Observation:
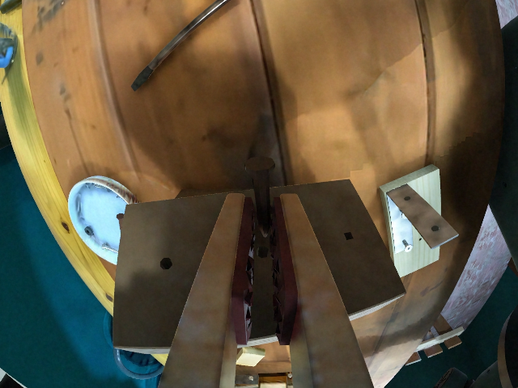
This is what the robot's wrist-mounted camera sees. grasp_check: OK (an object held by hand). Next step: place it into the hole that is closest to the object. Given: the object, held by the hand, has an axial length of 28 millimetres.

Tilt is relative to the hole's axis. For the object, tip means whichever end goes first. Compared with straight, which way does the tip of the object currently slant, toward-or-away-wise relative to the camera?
Toward the camera
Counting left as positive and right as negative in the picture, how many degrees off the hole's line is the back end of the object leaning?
9°
